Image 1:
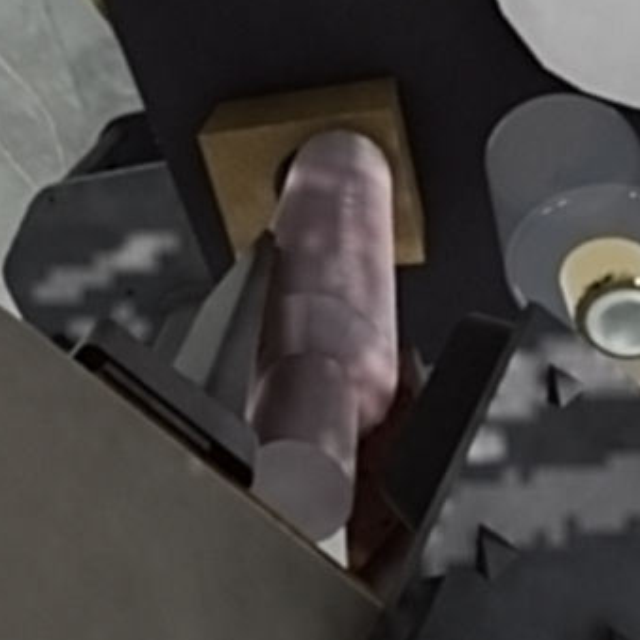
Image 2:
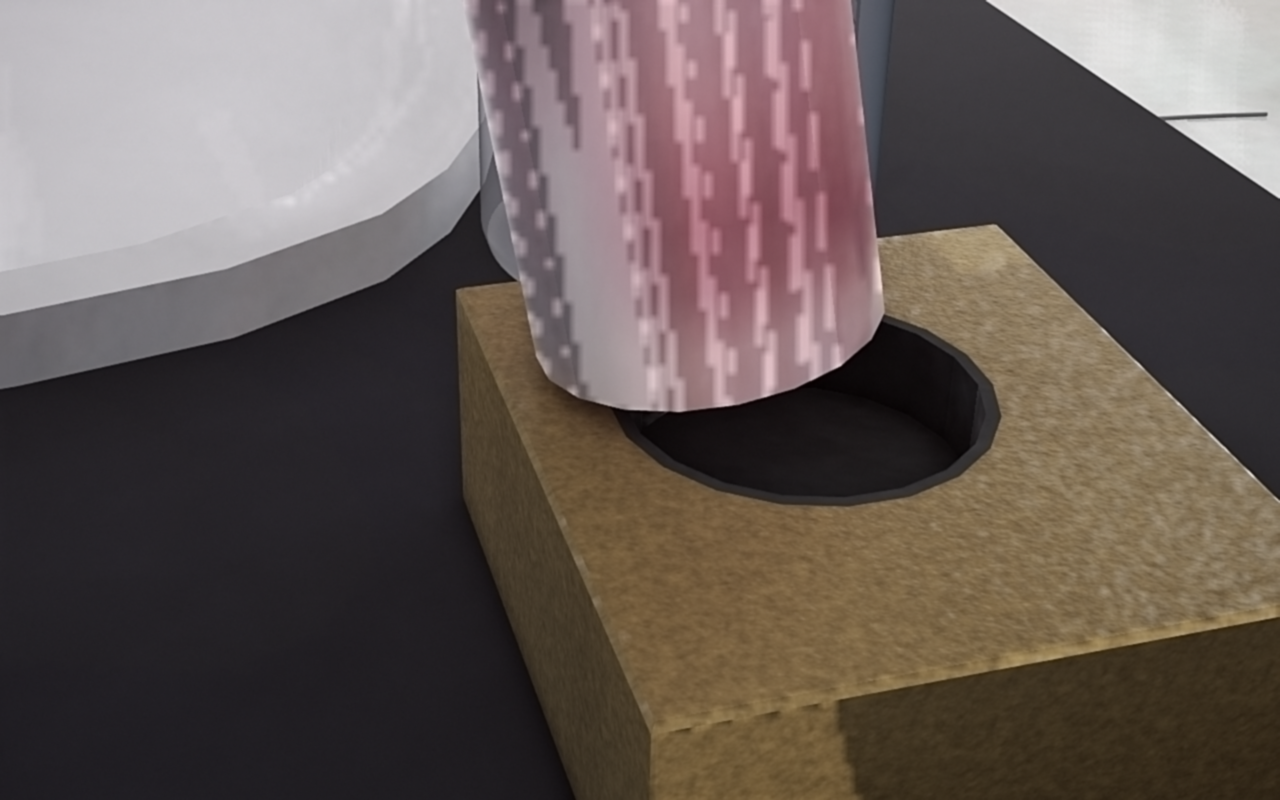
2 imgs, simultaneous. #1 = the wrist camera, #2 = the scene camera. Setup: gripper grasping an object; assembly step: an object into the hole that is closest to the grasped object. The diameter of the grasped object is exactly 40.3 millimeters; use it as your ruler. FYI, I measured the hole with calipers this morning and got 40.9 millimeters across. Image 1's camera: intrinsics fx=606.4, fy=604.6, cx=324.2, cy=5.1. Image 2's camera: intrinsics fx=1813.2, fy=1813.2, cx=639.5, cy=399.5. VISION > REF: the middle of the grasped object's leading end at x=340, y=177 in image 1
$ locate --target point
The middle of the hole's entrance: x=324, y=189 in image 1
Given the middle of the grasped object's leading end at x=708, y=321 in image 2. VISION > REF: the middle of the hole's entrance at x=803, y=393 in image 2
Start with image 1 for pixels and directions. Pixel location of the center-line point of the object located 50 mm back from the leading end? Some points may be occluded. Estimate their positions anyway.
x=331, y=237
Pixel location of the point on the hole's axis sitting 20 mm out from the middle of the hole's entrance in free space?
x=317, y=218
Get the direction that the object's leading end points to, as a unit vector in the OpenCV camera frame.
[0.09, -0.13, 0.99]
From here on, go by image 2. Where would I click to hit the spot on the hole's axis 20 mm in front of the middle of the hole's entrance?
x=816, y=237
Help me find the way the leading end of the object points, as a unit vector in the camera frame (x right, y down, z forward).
[0.16, 0.86, 0.48]
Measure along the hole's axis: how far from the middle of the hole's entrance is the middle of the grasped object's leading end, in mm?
5.4 mm
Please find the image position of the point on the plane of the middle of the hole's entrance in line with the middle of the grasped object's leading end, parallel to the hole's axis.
x=706, y=361
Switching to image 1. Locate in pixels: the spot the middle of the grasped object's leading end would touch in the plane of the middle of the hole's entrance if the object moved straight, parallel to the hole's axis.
x=341, y=169
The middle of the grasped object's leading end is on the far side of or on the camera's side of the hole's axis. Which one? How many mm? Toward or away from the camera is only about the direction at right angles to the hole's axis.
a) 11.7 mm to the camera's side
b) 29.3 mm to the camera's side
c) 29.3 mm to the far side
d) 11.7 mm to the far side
a
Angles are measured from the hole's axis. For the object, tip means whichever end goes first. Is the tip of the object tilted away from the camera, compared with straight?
Yes
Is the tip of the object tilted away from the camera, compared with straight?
Yes
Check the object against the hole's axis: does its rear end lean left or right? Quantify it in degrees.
Right, 1 deg
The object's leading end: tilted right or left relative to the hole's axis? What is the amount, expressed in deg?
Left, 1 deg
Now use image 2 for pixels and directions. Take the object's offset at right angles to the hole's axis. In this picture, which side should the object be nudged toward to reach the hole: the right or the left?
It should be nudged toward the right.
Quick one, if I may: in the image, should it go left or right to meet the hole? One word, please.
right
